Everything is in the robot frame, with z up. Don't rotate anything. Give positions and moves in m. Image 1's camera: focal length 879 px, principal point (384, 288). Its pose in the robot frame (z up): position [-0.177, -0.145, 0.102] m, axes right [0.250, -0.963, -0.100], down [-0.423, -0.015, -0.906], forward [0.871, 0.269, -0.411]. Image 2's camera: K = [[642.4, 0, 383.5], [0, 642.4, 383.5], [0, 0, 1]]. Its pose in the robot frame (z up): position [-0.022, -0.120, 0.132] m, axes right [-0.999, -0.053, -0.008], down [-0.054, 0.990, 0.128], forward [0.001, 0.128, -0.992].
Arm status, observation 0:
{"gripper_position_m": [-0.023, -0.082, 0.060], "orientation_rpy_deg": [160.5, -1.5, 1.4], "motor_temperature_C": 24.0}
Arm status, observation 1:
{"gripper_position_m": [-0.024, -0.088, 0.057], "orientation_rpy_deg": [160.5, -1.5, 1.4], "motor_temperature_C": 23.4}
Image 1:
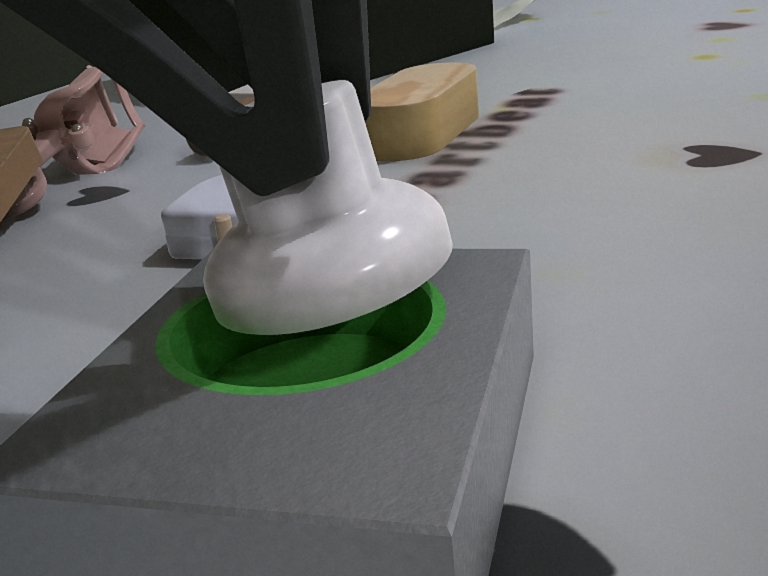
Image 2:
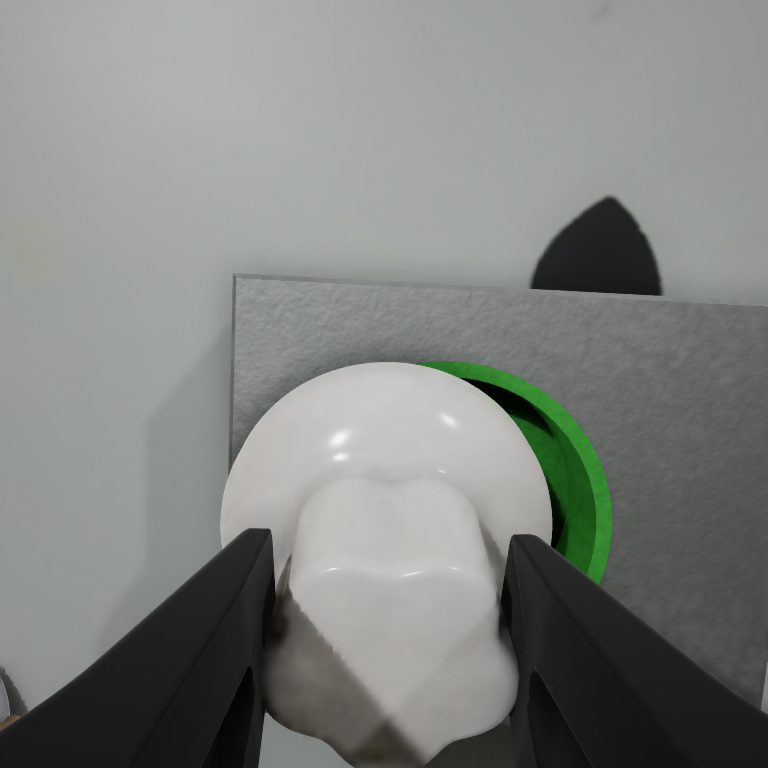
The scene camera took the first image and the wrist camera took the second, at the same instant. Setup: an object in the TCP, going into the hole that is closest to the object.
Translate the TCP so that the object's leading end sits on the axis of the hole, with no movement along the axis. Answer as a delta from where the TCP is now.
[-0.010, 0.004, 0.000]
